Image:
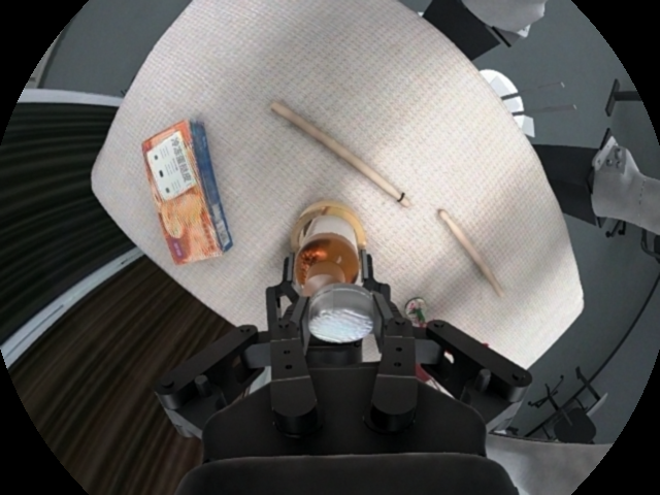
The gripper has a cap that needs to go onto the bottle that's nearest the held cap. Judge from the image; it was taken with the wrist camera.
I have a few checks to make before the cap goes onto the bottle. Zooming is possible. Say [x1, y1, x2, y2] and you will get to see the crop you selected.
[280, 220, 420, 360]
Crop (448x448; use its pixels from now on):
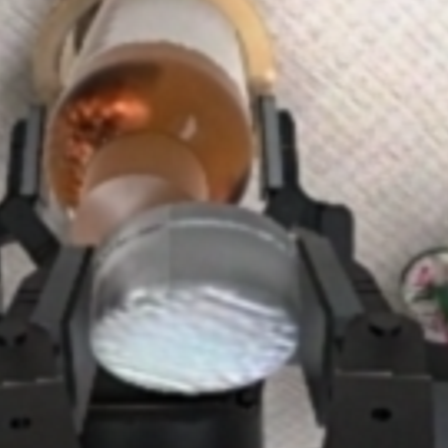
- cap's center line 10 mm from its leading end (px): (197, 307)
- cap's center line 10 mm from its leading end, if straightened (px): (197, 295)
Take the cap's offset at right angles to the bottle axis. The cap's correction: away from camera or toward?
Away from the camera.
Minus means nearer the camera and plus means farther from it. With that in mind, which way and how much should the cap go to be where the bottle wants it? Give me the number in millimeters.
+13.6 mm
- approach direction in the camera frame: [0.01, -0.35, 0.94]
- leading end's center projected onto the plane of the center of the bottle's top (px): (191, 188)
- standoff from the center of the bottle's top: 34.0 mm
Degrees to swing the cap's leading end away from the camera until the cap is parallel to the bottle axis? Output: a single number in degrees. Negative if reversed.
19
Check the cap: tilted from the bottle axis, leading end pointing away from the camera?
no
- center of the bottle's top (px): (139, 235)
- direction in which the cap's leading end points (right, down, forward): [0.01, -0.64, 0.77]
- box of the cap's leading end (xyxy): [93, 200, 297, 320]
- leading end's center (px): (195, 266)
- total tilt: 19°
